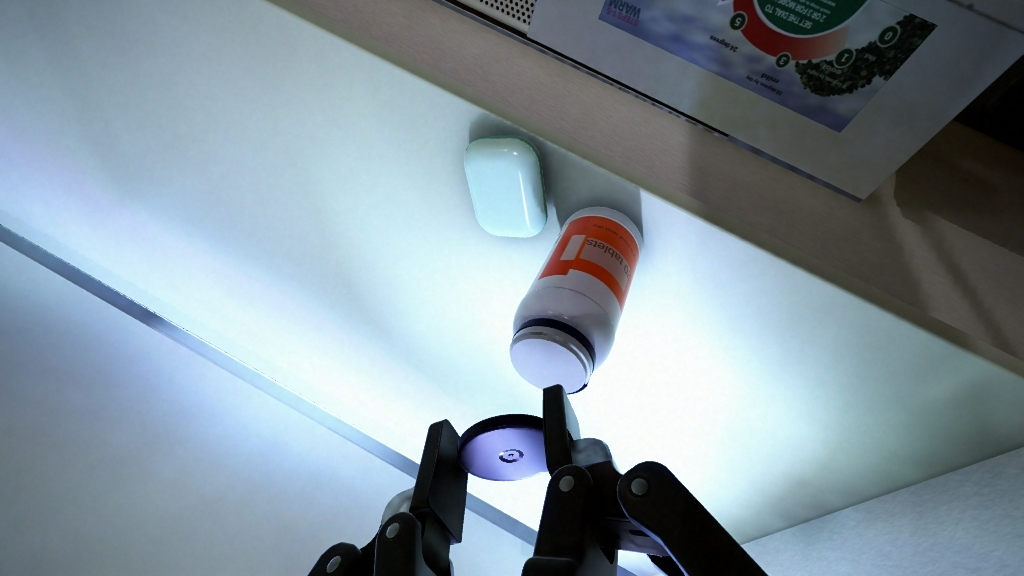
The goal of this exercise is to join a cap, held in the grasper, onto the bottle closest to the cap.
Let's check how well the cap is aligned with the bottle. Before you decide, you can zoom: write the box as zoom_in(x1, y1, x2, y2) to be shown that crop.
zoom_in(380, 296, 660, 576)
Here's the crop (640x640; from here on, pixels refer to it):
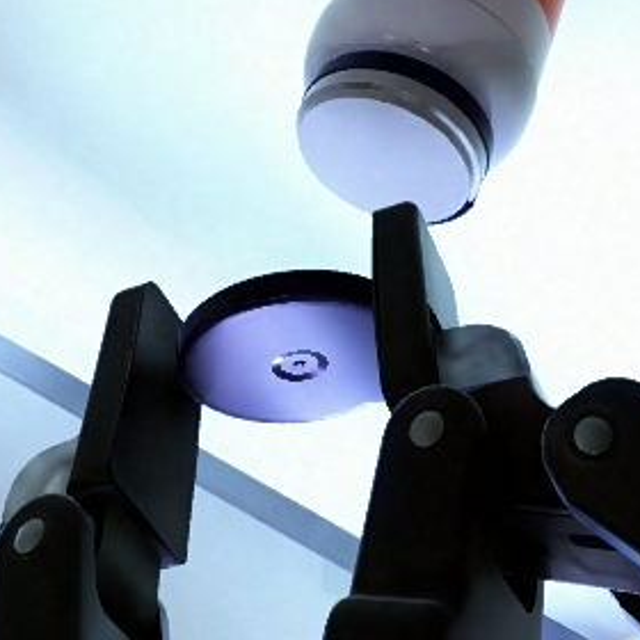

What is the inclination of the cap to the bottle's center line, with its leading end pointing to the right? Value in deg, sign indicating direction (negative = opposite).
-25.4

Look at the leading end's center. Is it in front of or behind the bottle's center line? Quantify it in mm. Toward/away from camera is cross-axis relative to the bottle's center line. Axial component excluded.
4.3 mm in front

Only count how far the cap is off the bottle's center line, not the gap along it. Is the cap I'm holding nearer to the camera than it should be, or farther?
It's nearer than it should be.

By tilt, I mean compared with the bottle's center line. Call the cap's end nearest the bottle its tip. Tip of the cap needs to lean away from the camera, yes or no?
No

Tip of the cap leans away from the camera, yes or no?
Yes
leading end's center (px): (300, 339)
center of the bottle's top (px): (380, 164)
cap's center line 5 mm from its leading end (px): (302, 368)

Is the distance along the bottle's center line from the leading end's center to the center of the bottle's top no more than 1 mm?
no
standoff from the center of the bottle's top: 41.8 mm
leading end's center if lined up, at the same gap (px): (298, 352)
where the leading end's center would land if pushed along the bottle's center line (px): (384, 150)
